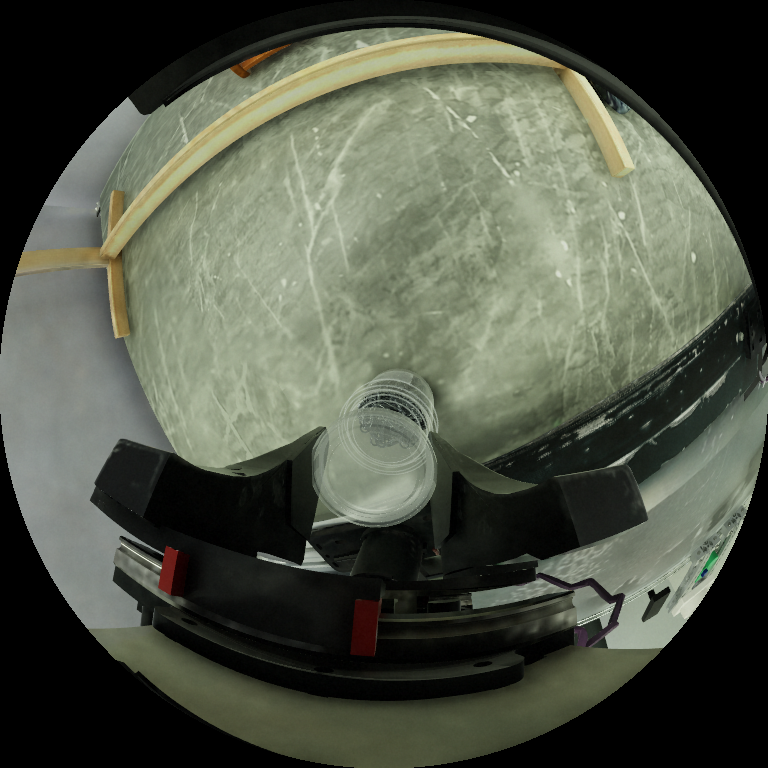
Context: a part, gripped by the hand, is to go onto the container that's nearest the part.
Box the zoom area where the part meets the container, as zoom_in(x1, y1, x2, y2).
zoom_in(270, 370, 470, 570)
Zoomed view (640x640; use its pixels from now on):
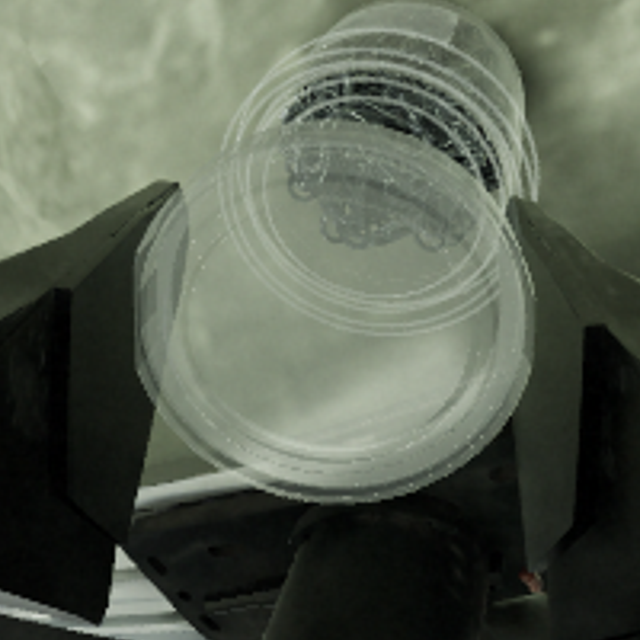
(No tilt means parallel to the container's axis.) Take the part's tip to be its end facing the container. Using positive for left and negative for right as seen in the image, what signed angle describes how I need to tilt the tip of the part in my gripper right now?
-5°
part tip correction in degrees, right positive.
5
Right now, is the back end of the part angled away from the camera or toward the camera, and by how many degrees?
Toward the camera, 13 degrees
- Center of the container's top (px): (371, 204)
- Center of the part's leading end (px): (333, 306)
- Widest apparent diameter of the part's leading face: 379 px
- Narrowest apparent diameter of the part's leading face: 342 px
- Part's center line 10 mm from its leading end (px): (328, 334)
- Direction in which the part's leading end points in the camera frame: [0.04, -0.11, 0.99]
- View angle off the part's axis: 24°
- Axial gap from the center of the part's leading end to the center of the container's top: 28.9 mm
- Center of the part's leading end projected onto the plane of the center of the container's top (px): (369, 218)
